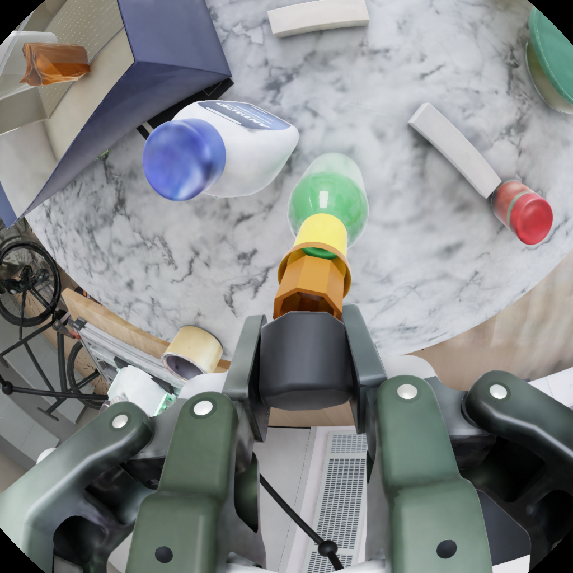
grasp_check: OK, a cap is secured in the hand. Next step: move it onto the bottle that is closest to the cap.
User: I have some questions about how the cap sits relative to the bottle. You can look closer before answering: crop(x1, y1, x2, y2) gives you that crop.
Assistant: crop(220, 250, 410, 440)
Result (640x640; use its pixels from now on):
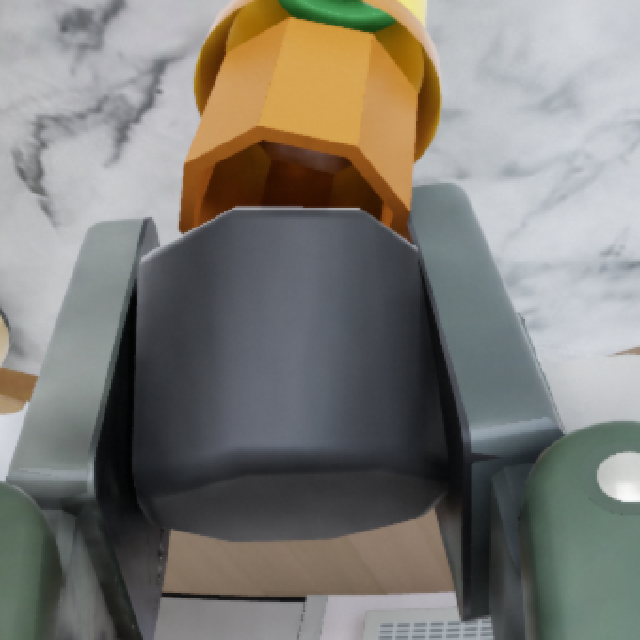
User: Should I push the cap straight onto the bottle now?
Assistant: Not yet. Swing the cap's rear end 14° left and 11° closer to the camera, pivoting on its leading end. Move the cap 3 mm closer to the camera. Then push it straight on.
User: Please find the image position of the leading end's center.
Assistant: [282, 277]
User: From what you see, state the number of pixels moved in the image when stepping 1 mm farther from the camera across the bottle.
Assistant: 7.8
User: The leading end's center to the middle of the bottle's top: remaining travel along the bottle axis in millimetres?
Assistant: 4 mm
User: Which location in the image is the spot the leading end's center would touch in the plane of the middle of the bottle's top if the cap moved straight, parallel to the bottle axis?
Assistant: [289, 244]
